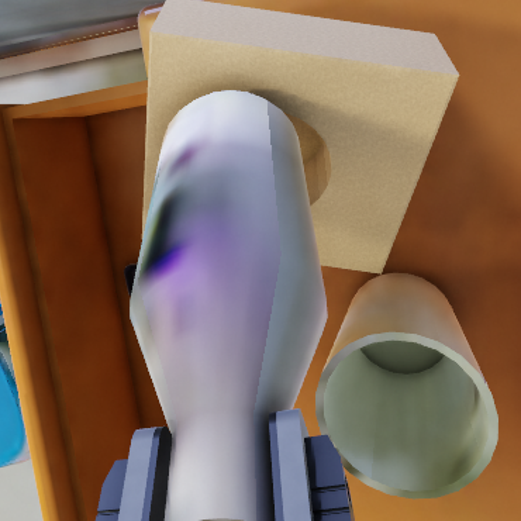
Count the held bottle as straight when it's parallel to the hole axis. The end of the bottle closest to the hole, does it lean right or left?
It leans left.

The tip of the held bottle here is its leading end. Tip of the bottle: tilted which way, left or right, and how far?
4° to the left

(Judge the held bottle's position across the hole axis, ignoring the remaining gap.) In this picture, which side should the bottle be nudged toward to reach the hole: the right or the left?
It should be nudged toward the right.

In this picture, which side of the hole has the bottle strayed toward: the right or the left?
It has strayed toward the left.

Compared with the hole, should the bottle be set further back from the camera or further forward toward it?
Further back
